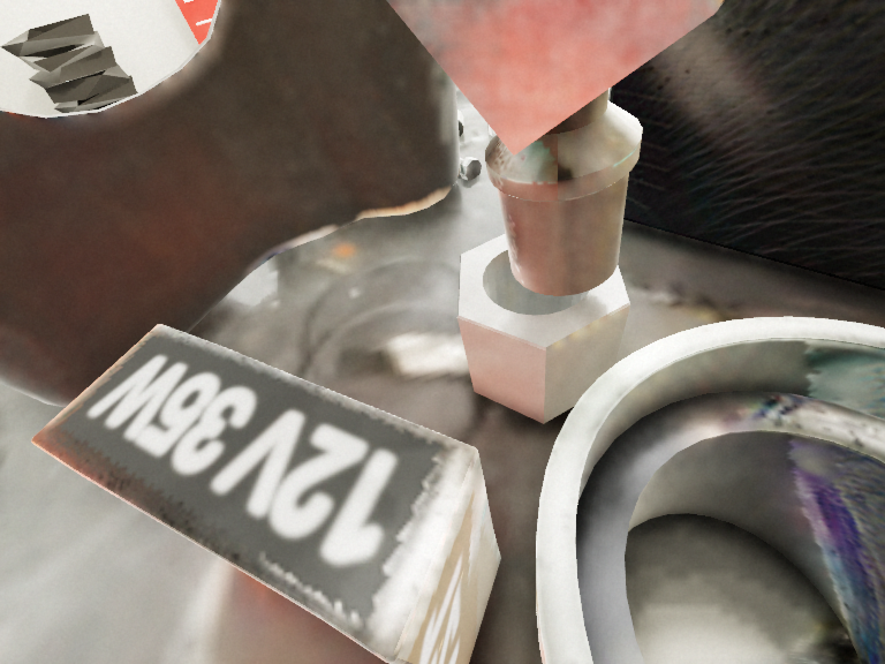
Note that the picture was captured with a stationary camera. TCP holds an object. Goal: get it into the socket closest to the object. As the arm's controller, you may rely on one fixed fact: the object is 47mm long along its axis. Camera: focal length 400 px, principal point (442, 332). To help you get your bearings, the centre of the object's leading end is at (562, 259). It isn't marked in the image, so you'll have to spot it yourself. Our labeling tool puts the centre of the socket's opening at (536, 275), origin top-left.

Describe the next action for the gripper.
Tilt the object's tail end 4° right, pivoting on its leading end. Shift the object 5.2 mm left and 6.7 mm to the far side. Then push it straight in.
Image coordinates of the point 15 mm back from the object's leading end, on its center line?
(560, 190)
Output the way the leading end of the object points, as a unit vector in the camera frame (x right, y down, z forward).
[0.25, 0.61, 0.75]
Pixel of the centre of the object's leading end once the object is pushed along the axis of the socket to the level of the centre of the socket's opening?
(560, 297)
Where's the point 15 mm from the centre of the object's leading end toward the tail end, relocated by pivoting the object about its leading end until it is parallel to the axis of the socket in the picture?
(567, 188)
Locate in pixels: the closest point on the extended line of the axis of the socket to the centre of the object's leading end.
(536, 237)
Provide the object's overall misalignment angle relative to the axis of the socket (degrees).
4°
